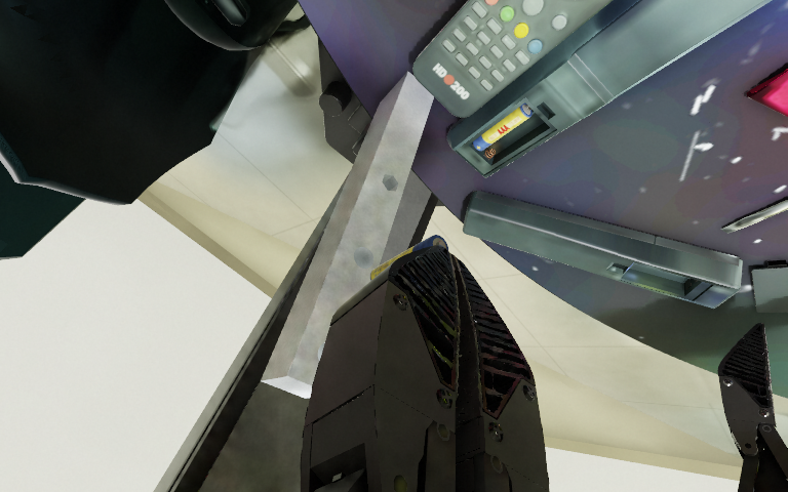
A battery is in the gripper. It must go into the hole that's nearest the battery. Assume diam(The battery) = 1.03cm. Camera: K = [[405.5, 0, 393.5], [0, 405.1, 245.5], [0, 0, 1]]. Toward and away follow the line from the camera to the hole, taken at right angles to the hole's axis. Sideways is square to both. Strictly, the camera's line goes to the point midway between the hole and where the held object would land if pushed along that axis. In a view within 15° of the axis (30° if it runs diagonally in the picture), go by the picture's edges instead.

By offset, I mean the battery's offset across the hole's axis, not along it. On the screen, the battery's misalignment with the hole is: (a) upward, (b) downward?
(b) downward

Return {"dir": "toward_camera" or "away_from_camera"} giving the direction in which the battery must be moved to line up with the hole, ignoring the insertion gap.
{"dir": "away_from_camera"}

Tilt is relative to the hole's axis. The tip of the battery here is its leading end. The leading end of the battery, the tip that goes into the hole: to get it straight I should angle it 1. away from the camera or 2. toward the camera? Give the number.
1

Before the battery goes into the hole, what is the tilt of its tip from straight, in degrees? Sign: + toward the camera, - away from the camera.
+5°

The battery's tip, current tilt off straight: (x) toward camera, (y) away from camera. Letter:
x
